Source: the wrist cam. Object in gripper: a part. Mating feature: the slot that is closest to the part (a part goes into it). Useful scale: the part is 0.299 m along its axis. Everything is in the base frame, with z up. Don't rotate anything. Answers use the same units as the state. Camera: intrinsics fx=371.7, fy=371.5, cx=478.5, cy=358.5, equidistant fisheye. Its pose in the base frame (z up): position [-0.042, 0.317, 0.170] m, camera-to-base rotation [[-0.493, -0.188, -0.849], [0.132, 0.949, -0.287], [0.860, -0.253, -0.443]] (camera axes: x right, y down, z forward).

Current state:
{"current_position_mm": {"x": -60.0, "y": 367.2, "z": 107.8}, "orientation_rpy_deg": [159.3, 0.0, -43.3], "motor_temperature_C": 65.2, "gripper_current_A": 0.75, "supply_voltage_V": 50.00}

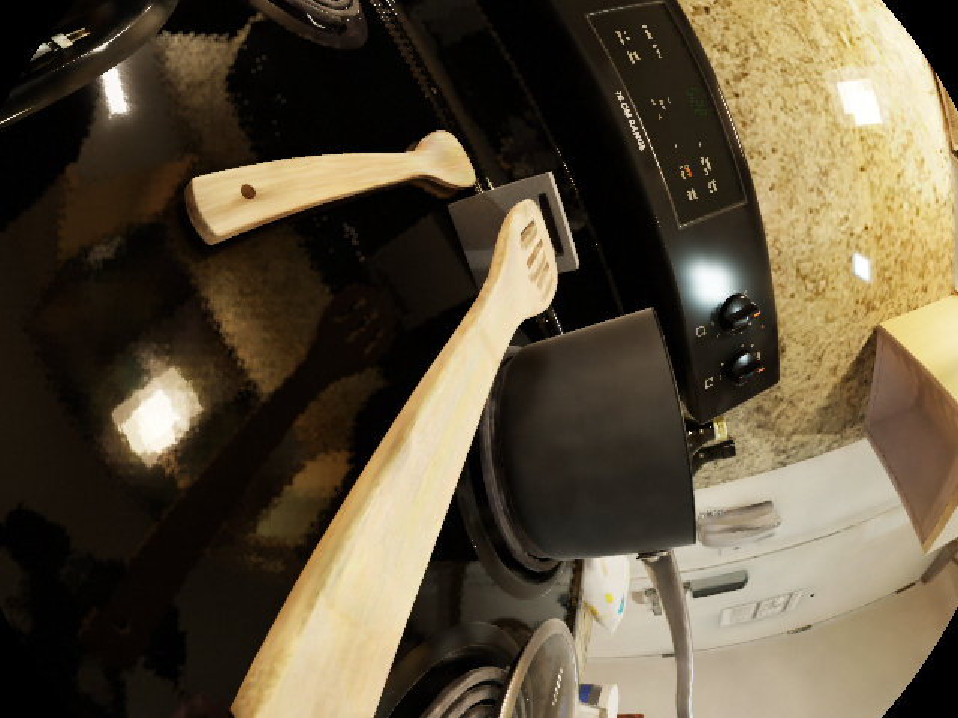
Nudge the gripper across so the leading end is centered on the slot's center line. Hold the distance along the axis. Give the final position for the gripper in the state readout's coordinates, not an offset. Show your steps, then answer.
Now at {"x": -60.0, "y": 367.2, "z": 107.8}
Move by {"x": 1.1, "y": -1.3, "z": 2.0}
x: -60.0 + 1.1 = -58.9
y: 367.2 - 1.3 = 365.9
z: 107.8 + 2.0 = 109.8
Answer: {"x": -58.9, "y": 365.9, "z": 109.8}
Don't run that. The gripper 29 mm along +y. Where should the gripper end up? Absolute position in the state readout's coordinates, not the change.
{"x": -60.0, "y": 396.2, "z": 107.8}
